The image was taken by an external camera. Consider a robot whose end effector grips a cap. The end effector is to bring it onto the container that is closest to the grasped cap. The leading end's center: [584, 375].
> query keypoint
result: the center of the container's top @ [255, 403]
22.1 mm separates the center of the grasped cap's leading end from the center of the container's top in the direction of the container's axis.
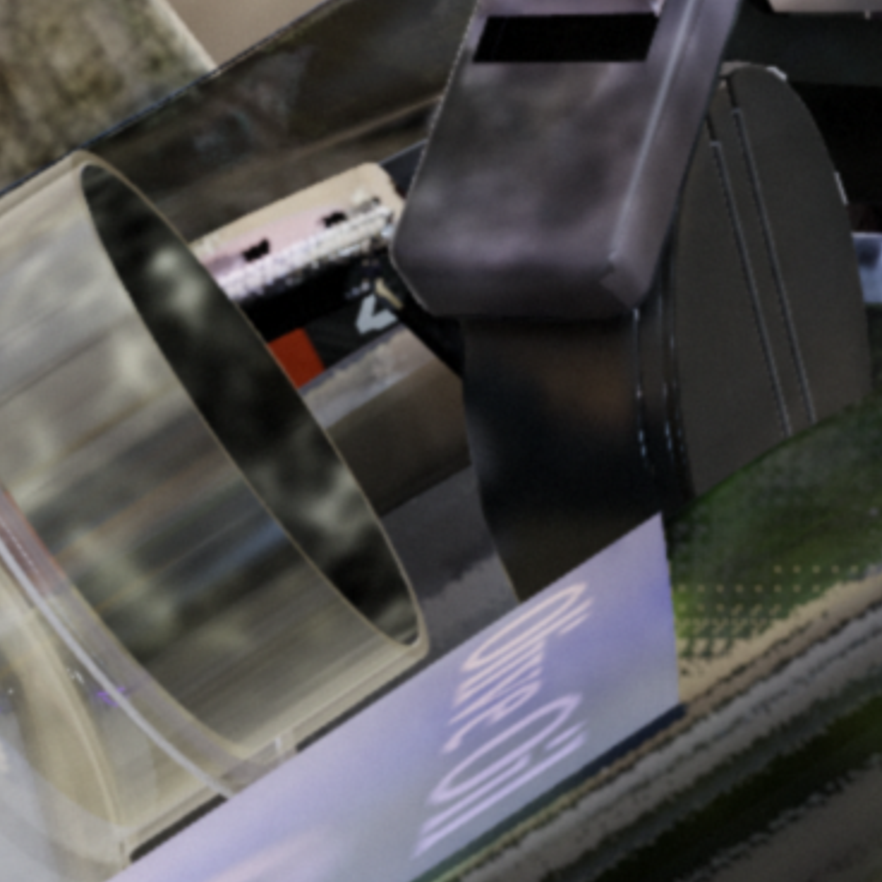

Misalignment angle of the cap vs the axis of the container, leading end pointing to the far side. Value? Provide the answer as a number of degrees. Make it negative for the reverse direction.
23

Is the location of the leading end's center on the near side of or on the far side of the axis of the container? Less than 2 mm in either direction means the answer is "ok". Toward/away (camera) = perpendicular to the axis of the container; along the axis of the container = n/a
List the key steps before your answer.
Leading end at [584, 375], container at [255, 403]
Gap along the axis ≈ 22.1 mm
Pushed straight on, it lands at [389, 506]
Its miss has a component of 52.2 px to the far side
Scale that way ≈ 1.68 px/mm
Offset = 52.2 / 1.68 = 31.1 mm
=> far side

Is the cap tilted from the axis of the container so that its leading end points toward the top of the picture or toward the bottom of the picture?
up
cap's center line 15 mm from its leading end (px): [733, 364]
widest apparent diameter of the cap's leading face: 594 px
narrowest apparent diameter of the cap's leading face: 229 px
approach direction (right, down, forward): [-0.83, 0.55, -0.02]
